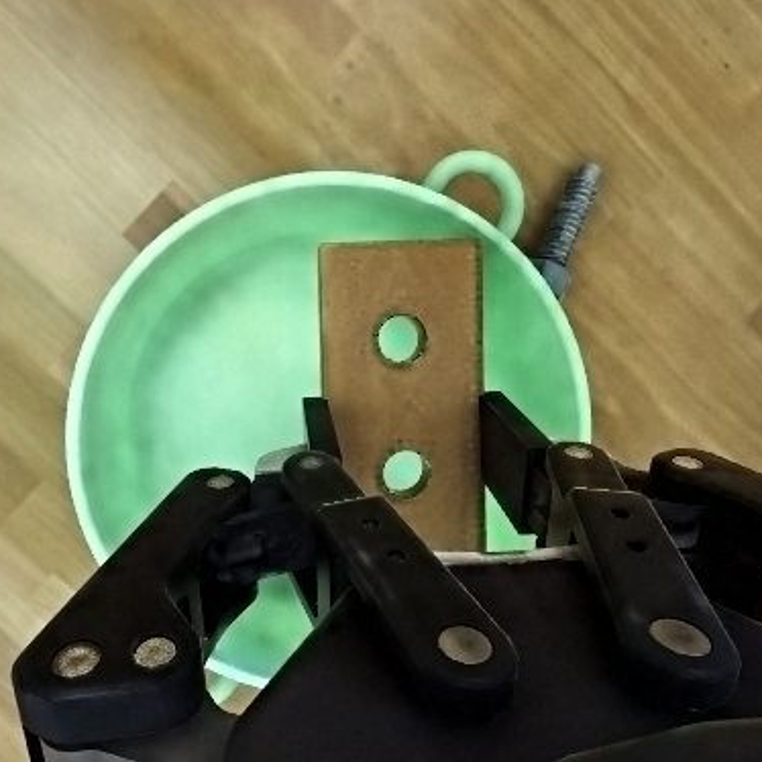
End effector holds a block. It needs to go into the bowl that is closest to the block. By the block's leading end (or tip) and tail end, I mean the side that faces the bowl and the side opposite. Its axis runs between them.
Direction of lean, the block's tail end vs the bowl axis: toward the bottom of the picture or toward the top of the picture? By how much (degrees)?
2.3° up
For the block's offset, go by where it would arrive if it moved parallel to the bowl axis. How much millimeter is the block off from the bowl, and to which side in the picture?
16 mm to the right
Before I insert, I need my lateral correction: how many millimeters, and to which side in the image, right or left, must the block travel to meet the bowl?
16 mm, left
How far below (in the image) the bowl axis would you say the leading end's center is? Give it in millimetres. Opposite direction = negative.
-12
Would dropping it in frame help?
Yes
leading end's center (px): (397, 405)
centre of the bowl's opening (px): (335, 443)
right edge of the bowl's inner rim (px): (581, 441)
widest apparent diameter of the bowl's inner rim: 507 px
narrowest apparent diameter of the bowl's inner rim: 495 px
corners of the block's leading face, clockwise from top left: (316, 248), (471, 243), (476, 559), (325, 563)
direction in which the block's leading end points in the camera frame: [0.01, -0.05, 1.00]
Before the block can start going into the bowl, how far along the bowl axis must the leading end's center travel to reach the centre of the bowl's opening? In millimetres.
Hard to tell from nearly end-on: probably 1 to 20 mm. A side view would settle it.
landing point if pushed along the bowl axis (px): (392, 403)
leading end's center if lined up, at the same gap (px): (339, 447)
